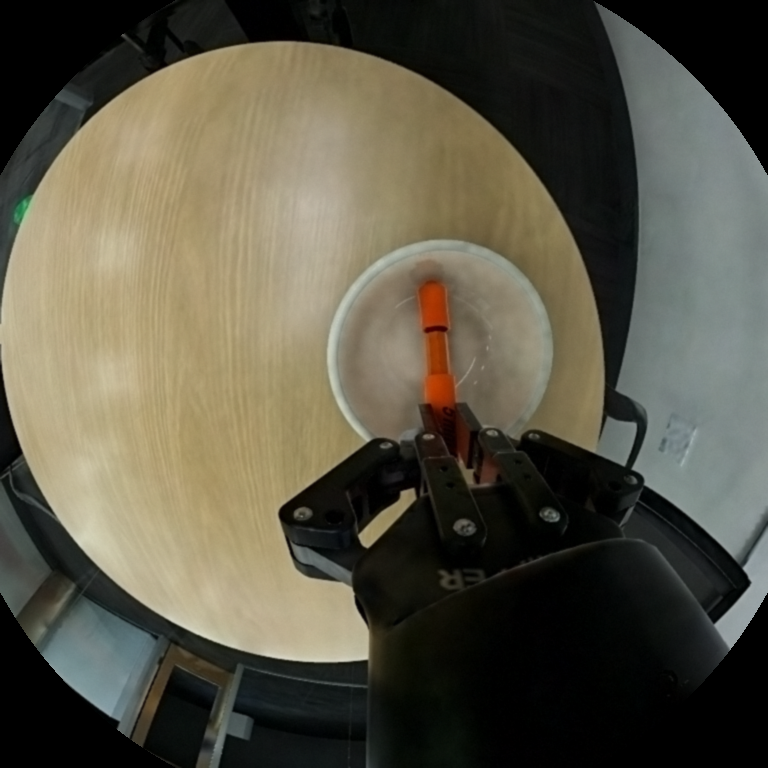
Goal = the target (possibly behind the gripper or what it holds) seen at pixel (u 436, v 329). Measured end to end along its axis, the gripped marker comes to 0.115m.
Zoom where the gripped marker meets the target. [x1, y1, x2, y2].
[390, 290, 490, 390]
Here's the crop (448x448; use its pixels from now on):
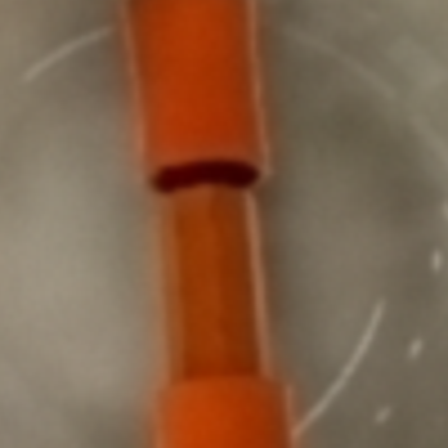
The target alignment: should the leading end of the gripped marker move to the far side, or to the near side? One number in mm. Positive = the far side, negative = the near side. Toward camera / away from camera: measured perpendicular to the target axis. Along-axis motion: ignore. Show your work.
Leading end at (206, 203), target at (206, 178)
Gap along the axis ≈ 3.4 mm
Pushed straight in, it lands at (204, 180)
Its miss has a component of 1.2 px to the far side
Scale that way ≈ 2.34 px/mm
Offset = 1.2 / 2.34 = 0.5 mm
Answer: -0.5
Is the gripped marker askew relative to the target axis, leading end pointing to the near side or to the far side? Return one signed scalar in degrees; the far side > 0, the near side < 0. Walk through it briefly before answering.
If it were straight, the gripped marker would be seen about 72° from end-on
It's seen about 68° from end-on
Its rear end leans 72 - 68 = 4° to the near side, so its leading end points to the far side
Answer: +4
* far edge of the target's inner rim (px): (208, 195)
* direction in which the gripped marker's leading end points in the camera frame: [-0.02, -0.97, 0.24]
